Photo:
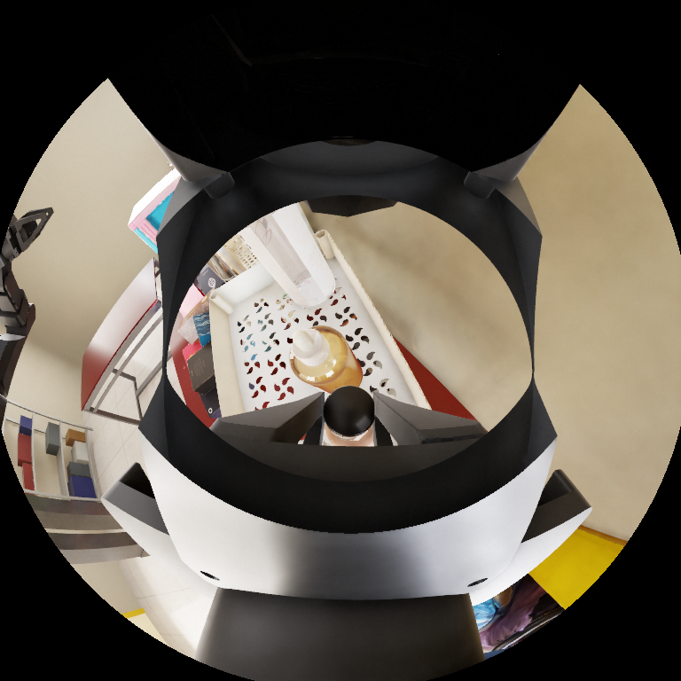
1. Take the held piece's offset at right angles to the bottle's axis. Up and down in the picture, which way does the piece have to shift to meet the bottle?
Down
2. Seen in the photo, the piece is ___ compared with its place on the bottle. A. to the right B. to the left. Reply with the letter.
A
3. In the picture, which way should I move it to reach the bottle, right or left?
left
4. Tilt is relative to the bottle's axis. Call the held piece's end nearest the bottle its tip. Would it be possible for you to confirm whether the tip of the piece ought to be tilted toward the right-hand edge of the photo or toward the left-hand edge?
It ought to be tilted toward the right-hand edge.
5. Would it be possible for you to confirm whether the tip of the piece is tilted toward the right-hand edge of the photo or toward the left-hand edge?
It is tilted toward the left-hand edge.
